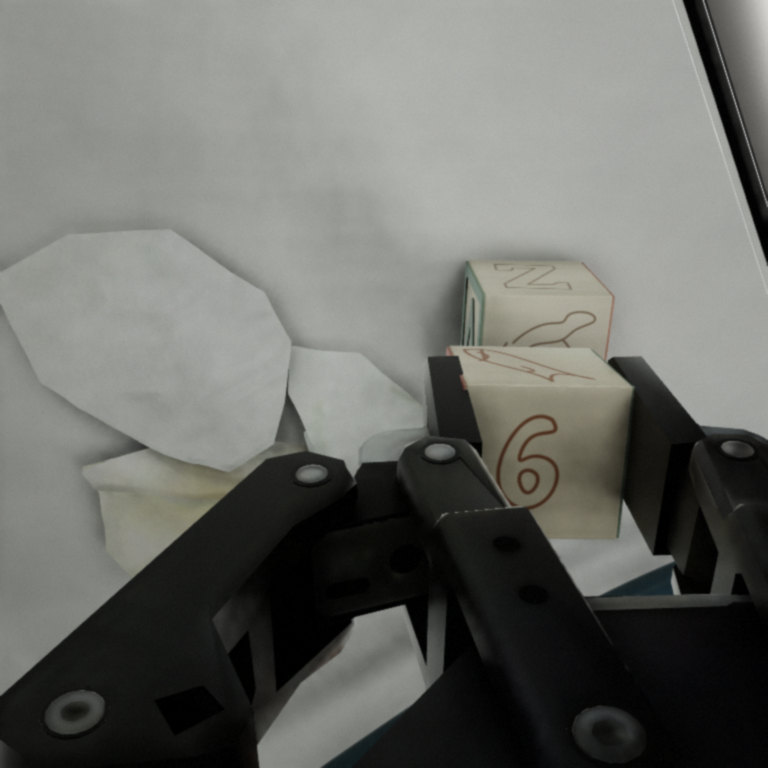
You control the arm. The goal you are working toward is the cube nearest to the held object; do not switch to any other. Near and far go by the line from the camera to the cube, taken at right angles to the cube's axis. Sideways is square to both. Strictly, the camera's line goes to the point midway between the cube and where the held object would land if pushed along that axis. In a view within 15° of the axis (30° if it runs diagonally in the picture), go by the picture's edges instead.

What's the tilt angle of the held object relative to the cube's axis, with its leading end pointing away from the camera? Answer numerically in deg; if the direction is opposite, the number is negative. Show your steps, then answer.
If it were straight, the held object would be seen about 28° from end-on
It's seen about 21° from end-on
Its tail end leans 28 - 21 = 7° closer to the camera, so its leading end points farther from the camera
Answer: 7
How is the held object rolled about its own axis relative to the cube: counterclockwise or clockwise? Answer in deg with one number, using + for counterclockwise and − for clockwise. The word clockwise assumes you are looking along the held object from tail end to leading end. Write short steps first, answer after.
Across its leading end, its midline runs from (443, 412) to (585, 415)
Matched to the cube, that would run from (443, 413) to (585, 414)
So it's rolled about 0°
Answer: 0
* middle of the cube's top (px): (543, 355)
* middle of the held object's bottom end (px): (514, 414)
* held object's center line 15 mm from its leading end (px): (528, 437)
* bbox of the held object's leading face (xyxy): [440, 345, 592, 479]
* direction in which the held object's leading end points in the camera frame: [-0.03, -0.27, 0.96]
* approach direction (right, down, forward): [-0.05, -0.40, 0.91]
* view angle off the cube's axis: 25 deg
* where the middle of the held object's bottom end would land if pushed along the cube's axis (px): (497, 374)
